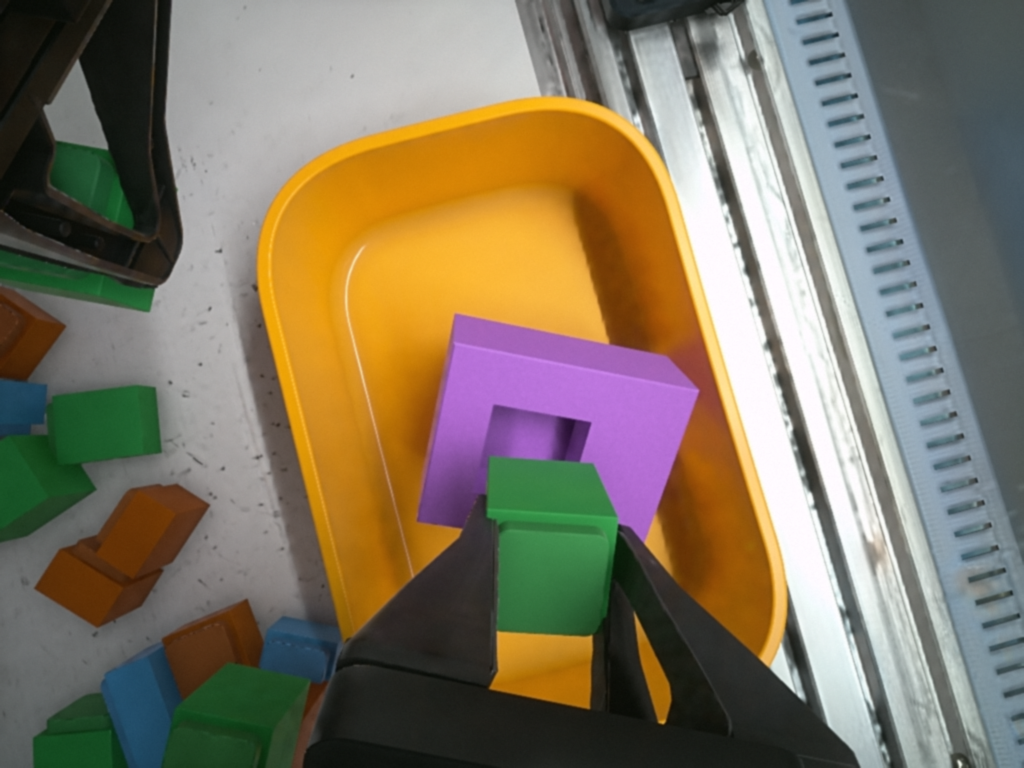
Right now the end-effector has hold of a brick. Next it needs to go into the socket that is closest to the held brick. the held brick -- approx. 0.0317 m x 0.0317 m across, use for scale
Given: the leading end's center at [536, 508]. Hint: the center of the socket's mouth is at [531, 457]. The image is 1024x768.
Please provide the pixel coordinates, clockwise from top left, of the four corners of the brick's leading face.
[488, 455], [594, 463], [583, 559], [481, 553]
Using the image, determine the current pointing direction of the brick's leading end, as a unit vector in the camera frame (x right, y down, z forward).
[-0.03, -0.22, 0.98]
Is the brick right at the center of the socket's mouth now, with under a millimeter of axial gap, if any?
no
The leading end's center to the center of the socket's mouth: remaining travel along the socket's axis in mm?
27 mm
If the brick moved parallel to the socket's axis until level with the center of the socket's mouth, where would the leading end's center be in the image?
[528, 465]
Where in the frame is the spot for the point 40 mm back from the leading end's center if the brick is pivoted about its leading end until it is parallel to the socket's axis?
[555, 599]
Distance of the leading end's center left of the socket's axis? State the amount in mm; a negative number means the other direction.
2
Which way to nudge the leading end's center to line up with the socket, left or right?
right
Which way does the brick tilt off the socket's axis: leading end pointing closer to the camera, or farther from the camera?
farther
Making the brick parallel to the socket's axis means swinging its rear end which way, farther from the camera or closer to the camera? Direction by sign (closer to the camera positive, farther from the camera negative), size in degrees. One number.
-9
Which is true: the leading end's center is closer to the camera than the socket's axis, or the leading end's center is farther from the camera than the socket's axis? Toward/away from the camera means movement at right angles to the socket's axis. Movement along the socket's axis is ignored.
farther
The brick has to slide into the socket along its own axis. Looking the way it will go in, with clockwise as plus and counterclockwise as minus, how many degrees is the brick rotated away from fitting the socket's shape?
-8°
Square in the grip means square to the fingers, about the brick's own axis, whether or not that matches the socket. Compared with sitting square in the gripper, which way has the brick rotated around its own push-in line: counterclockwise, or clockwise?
It has rotated counterclockwise, by 9 degrees.
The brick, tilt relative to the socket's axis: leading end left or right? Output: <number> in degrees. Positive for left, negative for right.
-1
